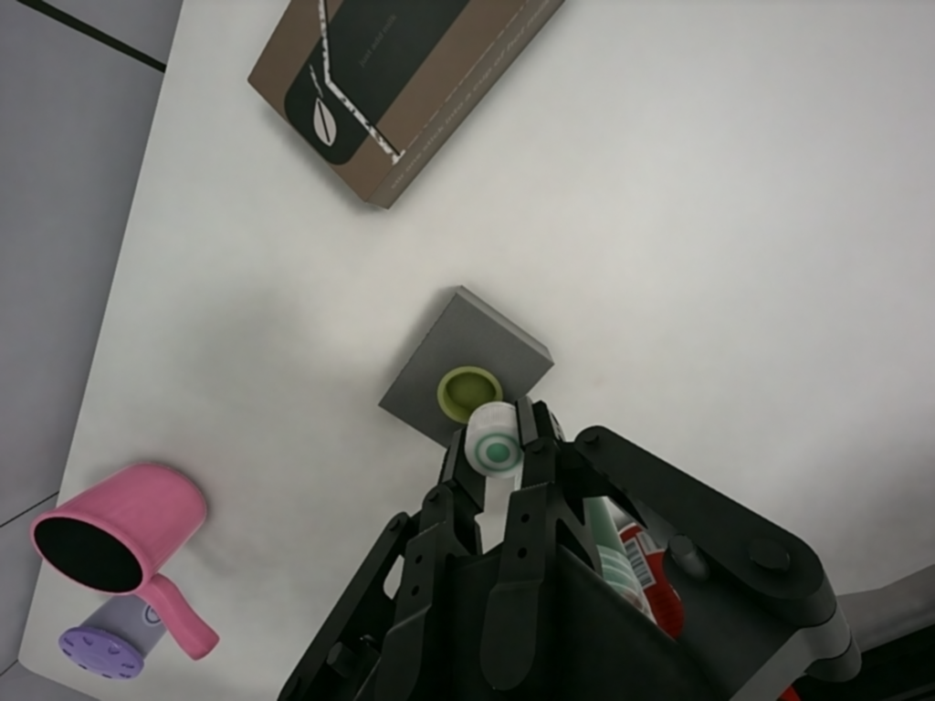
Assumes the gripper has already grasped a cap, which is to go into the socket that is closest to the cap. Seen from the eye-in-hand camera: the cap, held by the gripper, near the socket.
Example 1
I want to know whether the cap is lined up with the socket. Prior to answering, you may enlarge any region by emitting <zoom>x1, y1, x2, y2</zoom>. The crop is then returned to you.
<zoom>420, 310, 590, 480</zoom>
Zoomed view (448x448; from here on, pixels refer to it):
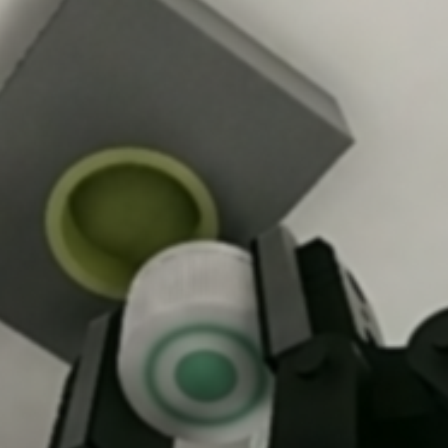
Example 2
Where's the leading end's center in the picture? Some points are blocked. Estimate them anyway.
[205, 309]
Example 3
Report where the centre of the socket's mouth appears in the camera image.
[131, 227]
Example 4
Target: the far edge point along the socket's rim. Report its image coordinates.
[128, 288]
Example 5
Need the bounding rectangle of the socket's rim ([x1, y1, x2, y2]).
[60, 162, 202, 288]
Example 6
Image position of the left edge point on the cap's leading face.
[127, 302]
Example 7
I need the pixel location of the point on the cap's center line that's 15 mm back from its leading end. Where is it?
[205, 359]
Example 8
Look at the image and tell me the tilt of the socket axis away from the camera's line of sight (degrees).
30°
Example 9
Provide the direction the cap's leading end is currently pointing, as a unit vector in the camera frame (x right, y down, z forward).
[0.09, -0.34, 0.94]
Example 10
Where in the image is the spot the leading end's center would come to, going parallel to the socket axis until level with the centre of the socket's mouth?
[204, 234]
